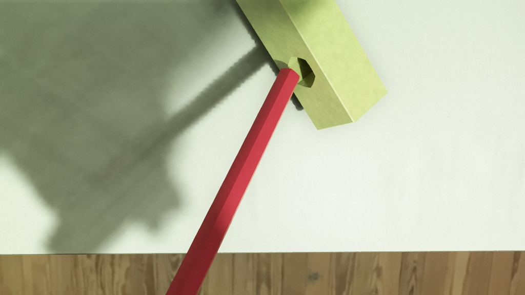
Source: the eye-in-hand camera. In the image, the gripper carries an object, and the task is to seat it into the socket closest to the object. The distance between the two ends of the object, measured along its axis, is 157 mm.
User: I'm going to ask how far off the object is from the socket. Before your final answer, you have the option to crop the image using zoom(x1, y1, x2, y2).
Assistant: zoom(190, 10, 330, 150)
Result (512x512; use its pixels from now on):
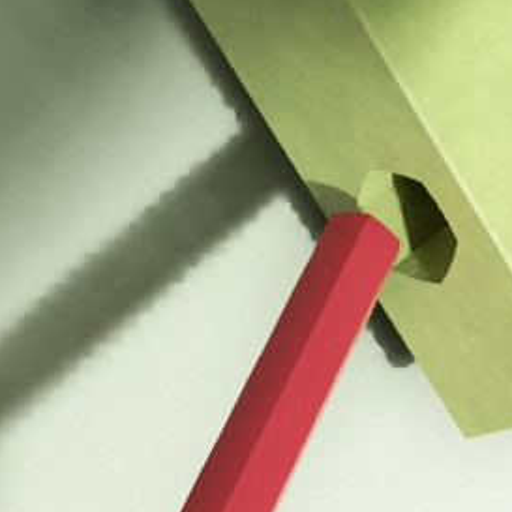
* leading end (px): (362, 240)
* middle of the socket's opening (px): (405, 227)
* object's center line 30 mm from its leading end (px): (249, 469)
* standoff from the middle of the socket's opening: 3 mm
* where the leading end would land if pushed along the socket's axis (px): (383, 225)

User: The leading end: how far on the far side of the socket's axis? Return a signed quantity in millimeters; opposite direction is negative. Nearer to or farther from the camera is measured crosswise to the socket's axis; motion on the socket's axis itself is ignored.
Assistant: 3

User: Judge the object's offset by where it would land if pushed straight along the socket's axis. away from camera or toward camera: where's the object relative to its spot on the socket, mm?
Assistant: away from camera, 3 mm

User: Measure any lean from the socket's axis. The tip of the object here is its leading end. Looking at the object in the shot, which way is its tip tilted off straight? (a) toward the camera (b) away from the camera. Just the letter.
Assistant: b

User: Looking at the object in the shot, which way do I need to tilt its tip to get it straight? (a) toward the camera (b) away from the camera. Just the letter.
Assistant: a

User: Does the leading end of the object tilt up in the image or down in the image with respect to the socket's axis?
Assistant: up

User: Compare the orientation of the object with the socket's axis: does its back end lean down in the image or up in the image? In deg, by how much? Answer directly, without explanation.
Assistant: down, 21°
